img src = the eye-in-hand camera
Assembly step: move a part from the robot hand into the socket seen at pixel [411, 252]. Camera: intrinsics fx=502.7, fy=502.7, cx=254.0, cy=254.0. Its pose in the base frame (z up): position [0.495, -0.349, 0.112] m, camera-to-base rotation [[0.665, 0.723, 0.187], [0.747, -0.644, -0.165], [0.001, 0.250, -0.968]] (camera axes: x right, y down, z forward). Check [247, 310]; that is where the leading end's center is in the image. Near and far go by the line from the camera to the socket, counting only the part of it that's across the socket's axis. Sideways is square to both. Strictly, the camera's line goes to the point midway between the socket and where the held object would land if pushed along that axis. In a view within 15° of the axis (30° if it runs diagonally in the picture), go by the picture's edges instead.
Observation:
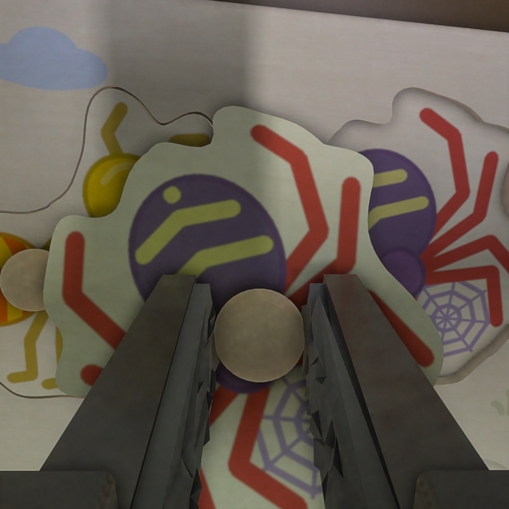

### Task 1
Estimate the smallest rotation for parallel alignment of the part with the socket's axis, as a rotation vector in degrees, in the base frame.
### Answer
[16, 17, 0]

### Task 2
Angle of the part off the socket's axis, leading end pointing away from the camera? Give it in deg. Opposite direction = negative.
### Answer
20.3

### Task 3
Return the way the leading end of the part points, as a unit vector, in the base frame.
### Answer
[0.29, -0.27, -0.92]

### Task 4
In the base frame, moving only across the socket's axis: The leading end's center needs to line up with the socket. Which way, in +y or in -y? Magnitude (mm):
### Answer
+y, 27.5 mm

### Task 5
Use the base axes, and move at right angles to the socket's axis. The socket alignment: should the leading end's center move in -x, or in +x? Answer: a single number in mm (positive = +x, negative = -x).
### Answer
21.6

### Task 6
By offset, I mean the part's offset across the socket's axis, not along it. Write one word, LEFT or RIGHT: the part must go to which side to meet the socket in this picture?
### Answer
RIGHT

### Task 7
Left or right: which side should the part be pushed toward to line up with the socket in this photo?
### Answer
right
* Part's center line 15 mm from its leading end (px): [246, 305]
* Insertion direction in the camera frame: [0.00, -0.25, 0.97]
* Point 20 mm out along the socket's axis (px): [445, 279]
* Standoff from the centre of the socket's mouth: 29.4 mm
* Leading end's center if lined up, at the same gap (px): [467, 297]
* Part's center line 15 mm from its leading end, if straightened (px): [245, 351]
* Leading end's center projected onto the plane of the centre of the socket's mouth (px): [249, 261]
